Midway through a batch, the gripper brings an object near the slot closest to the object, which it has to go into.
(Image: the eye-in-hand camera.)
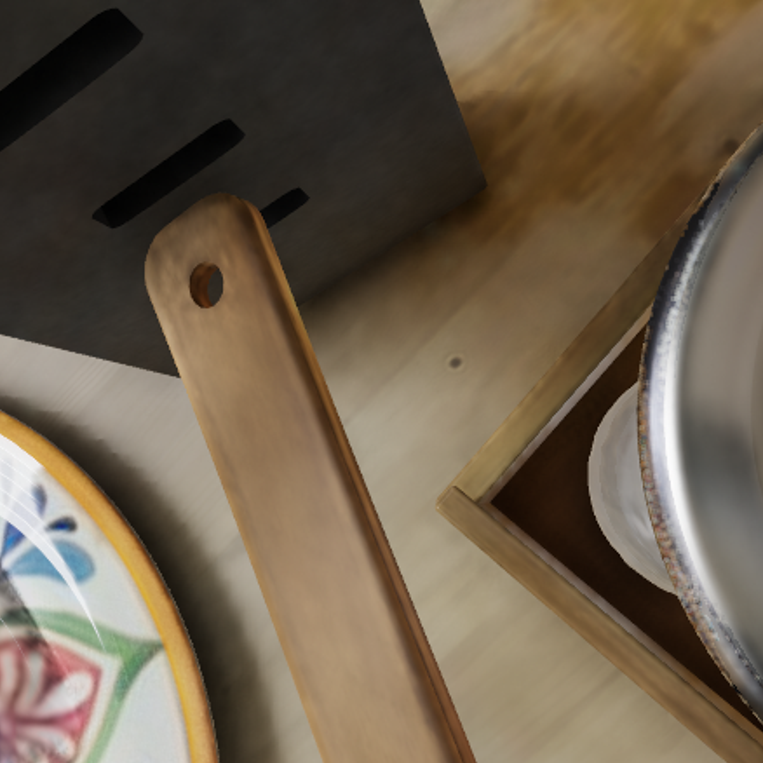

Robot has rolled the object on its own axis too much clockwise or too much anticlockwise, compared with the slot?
anticlockwise
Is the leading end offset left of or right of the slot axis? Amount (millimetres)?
0.2 mm left
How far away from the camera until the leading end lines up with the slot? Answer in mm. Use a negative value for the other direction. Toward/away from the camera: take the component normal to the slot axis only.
-0.8
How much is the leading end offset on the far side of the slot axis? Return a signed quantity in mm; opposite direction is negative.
0.8
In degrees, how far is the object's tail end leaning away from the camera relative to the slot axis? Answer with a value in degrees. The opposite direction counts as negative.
-3.2
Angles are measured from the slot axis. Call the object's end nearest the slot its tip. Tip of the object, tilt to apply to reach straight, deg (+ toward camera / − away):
3.2°
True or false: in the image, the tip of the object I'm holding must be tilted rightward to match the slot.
False
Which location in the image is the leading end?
(189, 218)
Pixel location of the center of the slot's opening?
(168, 176)
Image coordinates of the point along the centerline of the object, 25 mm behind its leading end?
(233, 333)
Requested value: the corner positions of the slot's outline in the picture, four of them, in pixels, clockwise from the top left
(86, 216), (226, 115), (248, 137), (115, 230)
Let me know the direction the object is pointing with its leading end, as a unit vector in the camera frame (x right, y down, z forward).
[-0.33, -0.89, 0.31]
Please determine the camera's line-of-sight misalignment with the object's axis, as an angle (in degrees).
61.6
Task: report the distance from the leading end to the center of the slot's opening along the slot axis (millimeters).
9.3
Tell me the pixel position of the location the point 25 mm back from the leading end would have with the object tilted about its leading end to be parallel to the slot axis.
(248, 329)
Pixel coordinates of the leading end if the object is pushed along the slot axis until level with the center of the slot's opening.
(168, 178)
